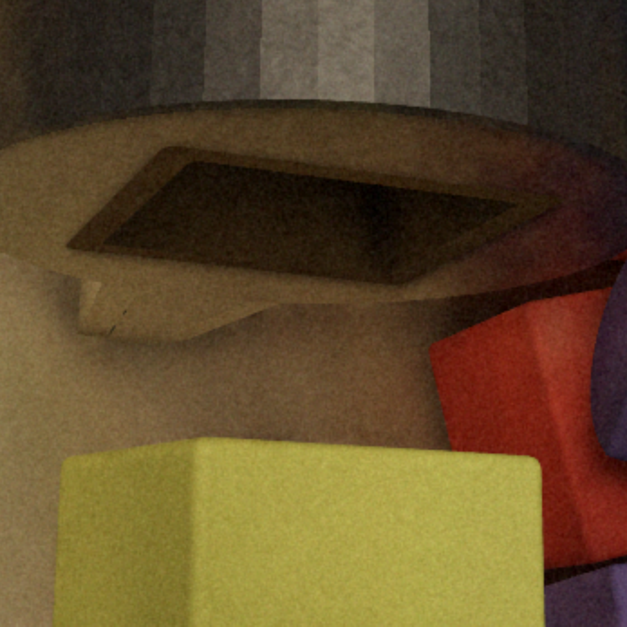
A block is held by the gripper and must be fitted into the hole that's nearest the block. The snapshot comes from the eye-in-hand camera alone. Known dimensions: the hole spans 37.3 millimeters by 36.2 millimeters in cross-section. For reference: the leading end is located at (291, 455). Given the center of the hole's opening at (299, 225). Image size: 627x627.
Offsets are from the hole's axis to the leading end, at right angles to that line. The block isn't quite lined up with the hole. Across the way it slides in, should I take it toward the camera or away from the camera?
away

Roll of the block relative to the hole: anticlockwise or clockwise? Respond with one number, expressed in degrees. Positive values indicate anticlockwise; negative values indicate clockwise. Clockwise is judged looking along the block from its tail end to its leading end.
-7

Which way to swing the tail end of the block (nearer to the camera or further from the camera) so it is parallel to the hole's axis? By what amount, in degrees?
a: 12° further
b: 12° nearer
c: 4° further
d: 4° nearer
d

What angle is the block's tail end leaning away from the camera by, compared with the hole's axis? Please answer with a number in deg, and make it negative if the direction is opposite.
4

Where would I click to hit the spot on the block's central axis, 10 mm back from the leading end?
(289, 559)

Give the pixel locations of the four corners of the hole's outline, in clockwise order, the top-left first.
(100, 244), (191, 160), (520, 203), (385, 276)

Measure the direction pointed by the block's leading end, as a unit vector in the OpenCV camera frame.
[0.02, -0.96, 0.27]

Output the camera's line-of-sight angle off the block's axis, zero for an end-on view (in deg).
86

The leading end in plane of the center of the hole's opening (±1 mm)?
No

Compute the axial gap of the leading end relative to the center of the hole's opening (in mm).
28.1

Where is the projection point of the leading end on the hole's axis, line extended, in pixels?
(295, 475)

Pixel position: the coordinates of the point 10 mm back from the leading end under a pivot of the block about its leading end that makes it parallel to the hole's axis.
(289, 558)

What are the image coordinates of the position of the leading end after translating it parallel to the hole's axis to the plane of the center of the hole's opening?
(296, 185)
